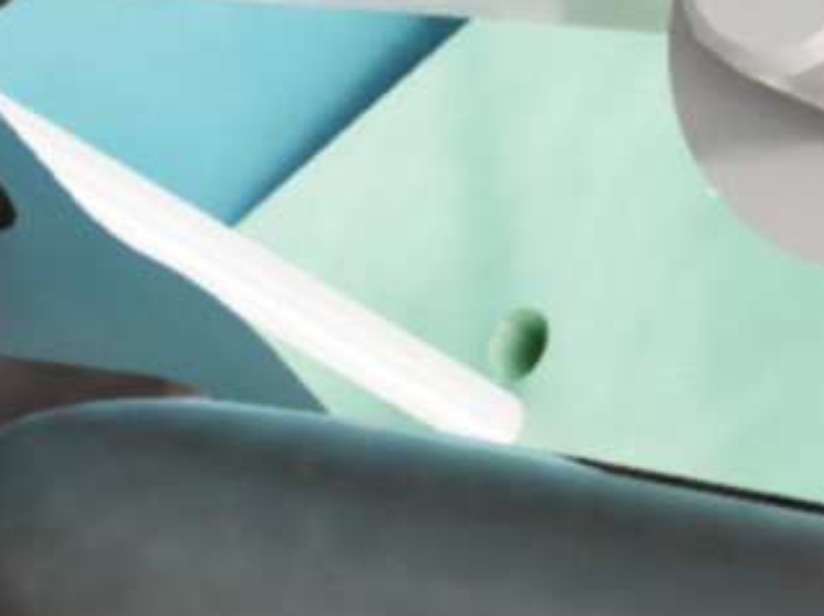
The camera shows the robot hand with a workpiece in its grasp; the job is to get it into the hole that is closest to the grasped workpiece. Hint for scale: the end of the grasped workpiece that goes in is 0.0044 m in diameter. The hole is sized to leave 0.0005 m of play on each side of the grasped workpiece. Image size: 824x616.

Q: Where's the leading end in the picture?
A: [504, 429]

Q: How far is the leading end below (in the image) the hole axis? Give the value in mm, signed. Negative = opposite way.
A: +5.3

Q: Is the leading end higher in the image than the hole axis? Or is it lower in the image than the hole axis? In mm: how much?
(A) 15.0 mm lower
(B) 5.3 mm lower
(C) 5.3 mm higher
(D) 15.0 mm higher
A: B

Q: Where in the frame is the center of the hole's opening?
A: [517, 344]

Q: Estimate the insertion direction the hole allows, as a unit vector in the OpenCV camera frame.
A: [0.70, 0.40, 0.59]

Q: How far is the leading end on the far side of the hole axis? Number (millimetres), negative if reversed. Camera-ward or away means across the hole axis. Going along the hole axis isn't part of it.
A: -3.0

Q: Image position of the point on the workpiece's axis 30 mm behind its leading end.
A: [142, 217]

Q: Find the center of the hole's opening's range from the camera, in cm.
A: 16.8 cm

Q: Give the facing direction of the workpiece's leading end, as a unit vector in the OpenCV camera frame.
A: [0.74, 0.47, 0.48]

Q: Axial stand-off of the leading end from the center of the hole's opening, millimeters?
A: 0.3 mm

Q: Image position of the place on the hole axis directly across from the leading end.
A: [514, 343]

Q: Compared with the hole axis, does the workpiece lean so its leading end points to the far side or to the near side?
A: near side

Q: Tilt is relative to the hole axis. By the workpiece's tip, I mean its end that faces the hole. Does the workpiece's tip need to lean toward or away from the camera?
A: It needs to lean away from the camera.

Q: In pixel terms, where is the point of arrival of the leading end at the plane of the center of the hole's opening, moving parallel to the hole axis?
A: [507, 430]

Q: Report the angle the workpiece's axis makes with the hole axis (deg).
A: 8°
